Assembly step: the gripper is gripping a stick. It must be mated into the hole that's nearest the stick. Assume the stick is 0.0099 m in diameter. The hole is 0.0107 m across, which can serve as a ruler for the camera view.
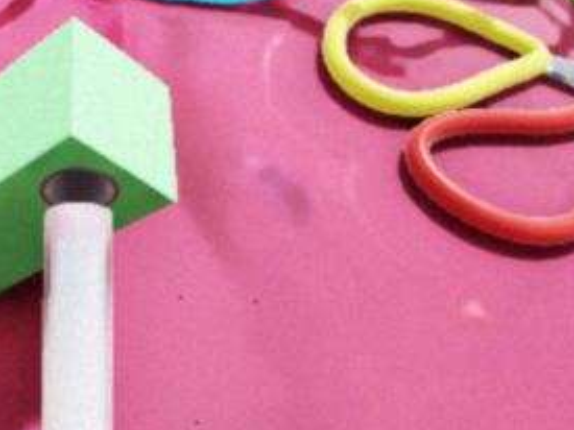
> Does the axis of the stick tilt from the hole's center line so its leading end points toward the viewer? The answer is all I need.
Yes

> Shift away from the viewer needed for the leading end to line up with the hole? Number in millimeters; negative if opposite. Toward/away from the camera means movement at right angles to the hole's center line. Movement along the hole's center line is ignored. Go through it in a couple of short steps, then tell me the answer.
Leading end at (78, 214), hole at (79, 191)
Gap along the axis ≈ 5.6 mm
Pushed straight in, it lands at (78, 184)
Its miss has a component of 6.5 px toward the viewer
Scale that way ≈ 3.73 px/mm
Offset = 6.5 / 3.73 = 1.7 mm
=> 1.7
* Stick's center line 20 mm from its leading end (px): (77, 343)
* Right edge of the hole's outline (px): (114, 191)
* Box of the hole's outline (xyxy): [45, 170, 113, 210]
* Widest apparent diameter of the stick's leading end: 67 px
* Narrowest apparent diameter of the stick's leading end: 22 px
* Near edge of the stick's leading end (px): (78, 202)
